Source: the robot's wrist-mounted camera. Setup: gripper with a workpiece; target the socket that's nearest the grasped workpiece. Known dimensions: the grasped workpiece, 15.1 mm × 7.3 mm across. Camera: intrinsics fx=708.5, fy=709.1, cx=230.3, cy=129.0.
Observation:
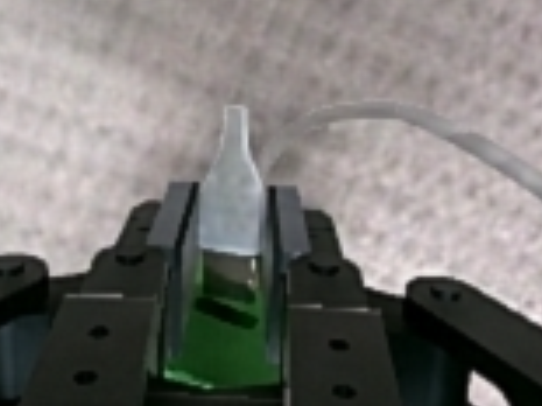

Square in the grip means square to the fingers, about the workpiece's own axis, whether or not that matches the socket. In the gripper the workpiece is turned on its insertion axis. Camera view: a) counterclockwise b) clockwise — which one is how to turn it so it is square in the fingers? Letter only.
a
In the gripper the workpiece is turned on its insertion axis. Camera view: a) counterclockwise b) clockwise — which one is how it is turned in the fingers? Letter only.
b
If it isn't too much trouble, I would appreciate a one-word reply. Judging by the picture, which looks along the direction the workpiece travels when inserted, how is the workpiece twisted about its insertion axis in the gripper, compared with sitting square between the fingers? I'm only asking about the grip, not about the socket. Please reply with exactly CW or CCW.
CW
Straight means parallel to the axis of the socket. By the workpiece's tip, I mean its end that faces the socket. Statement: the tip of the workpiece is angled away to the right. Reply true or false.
true
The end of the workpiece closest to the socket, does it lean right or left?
It leans right.
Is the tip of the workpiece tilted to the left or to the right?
The tip is tilted to the right.
